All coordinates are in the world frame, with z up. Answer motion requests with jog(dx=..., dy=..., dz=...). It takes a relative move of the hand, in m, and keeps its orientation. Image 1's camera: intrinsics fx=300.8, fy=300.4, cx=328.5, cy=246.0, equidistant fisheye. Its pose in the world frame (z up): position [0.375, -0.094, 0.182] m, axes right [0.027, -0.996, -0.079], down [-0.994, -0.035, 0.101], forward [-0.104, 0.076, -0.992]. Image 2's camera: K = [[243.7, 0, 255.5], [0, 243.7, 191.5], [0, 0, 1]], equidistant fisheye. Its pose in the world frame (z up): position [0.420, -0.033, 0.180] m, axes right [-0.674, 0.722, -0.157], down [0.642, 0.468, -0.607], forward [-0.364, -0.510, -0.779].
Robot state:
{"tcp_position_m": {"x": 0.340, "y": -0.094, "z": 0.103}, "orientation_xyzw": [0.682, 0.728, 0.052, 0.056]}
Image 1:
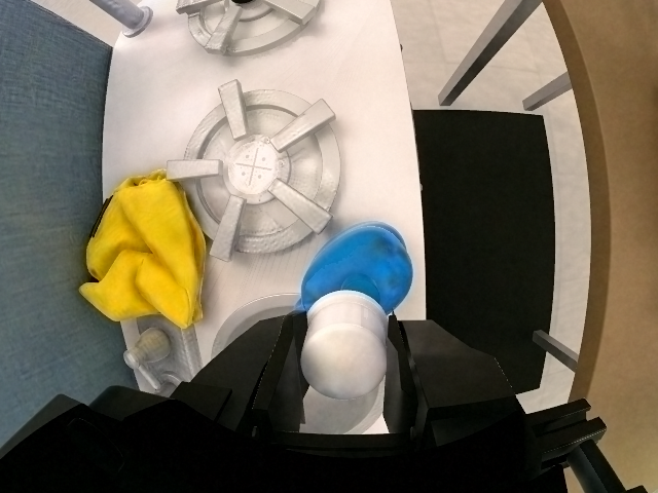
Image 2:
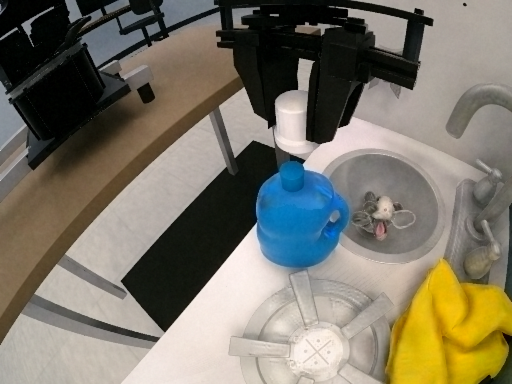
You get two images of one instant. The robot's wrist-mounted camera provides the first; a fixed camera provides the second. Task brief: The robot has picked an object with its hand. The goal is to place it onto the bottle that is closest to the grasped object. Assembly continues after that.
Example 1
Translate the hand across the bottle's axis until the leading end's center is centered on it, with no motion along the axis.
jog(dx=0.003, dy=-0.004, dz=0.000)

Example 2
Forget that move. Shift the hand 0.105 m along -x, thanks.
jog(dx=-0.105, dy=0.000, dz=0.000)
